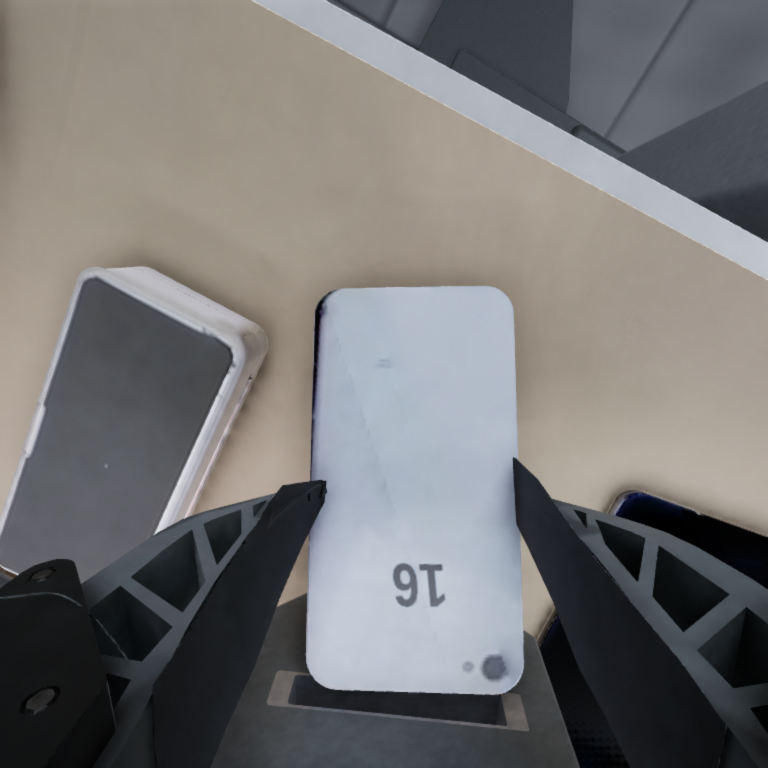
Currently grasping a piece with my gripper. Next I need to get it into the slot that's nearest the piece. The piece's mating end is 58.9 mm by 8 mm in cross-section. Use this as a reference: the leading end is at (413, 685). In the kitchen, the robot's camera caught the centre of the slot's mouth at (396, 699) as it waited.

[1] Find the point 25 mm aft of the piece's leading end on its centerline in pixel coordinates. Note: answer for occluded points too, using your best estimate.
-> (412, 590)

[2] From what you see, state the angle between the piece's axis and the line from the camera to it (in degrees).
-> 62

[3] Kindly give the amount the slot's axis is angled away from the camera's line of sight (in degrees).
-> 39

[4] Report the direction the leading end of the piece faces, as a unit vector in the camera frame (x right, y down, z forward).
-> [0.00, 0.99, -0.11]

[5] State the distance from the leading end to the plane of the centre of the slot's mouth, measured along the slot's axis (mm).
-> 5.7

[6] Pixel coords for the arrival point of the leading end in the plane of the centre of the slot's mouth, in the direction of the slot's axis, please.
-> (411, 700)

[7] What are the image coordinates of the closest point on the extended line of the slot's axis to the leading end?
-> (398, 683)

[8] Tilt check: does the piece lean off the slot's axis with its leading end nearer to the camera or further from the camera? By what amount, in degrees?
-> 21° nearer

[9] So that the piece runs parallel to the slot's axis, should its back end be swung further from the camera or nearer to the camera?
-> Nearer

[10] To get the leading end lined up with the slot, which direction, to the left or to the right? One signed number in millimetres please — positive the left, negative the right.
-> 4.1
